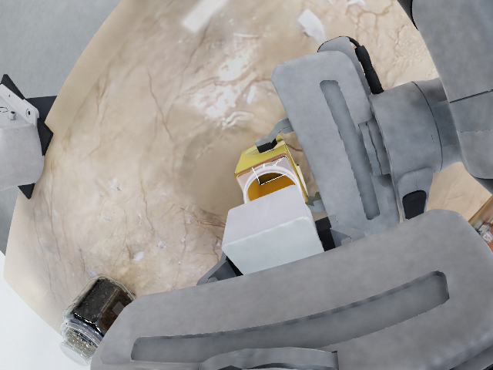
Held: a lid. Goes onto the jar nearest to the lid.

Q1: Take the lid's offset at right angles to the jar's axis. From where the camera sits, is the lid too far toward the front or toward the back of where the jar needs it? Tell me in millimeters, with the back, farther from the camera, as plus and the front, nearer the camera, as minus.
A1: +4.6 mm

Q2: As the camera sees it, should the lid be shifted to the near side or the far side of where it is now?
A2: the near side

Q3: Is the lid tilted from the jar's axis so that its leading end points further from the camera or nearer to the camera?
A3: nearer
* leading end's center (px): x=274, y=222
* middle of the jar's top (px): x=272, y=198
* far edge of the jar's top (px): x=275, y=224
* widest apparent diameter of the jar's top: 57 px
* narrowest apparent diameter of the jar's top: 53 px
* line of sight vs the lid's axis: 43°
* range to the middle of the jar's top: 20.9 cm
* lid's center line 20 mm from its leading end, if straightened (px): x=276, y=237
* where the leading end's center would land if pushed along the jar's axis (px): x=273, y=203
